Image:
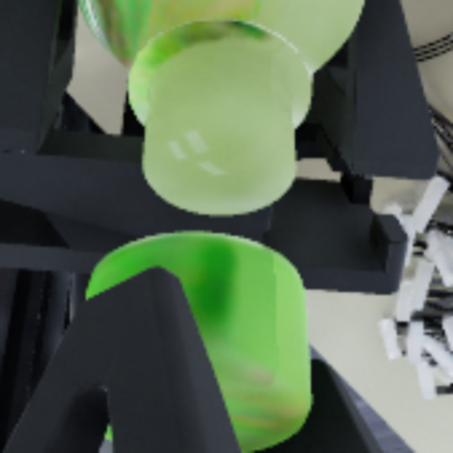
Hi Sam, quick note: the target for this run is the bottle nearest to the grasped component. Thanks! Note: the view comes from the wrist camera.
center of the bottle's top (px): (219, 169)
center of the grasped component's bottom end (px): (196, 292)
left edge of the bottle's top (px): (142, 167)
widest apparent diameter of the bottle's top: 154 px
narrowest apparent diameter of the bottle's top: 99 px
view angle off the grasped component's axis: 59°
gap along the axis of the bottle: 24.9 mm
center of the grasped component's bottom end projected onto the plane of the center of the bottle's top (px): (200, 156)
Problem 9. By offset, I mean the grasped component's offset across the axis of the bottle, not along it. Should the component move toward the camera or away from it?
away
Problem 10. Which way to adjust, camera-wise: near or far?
Far.
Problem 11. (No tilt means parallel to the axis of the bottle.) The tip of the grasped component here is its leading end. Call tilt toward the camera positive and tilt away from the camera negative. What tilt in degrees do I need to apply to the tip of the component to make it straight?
-2°
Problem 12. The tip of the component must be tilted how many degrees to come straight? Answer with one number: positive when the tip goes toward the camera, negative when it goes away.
-2°
